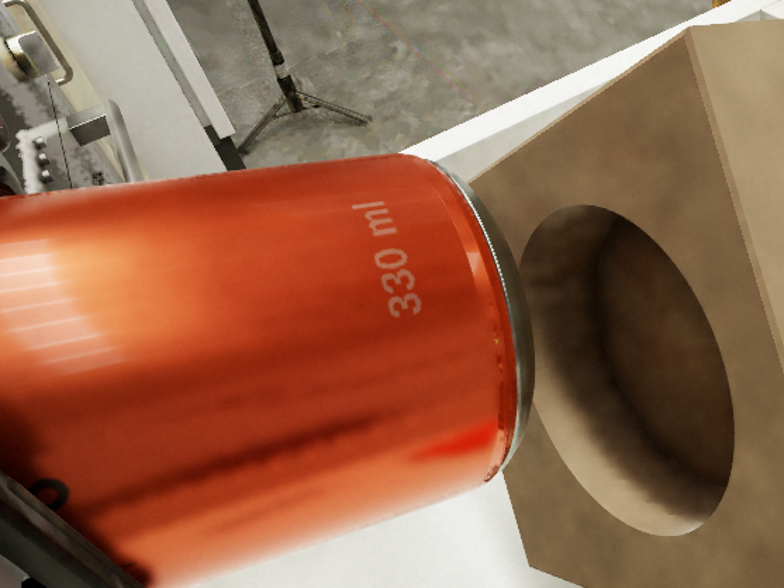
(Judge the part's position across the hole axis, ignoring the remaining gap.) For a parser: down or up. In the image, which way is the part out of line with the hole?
up
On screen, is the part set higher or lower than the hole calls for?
higher
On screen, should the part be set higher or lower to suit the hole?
lower
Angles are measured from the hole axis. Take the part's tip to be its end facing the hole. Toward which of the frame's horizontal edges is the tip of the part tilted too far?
Toward the bottom edge
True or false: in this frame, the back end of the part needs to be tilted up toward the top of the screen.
False
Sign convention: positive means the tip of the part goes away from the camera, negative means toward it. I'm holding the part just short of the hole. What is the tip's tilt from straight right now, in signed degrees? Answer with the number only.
-2
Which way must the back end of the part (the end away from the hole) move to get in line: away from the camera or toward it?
Toward it
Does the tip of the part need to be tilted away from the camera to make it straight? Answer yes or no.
yes
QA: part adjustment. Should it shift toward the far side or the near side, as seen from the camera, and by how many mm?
Near side, 10.7 mm
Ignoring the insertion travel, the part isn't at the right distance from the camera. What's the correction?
Bring it closer to the camera.
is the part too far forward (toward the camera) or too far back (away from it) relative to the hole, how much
too far back, 10.7 mm
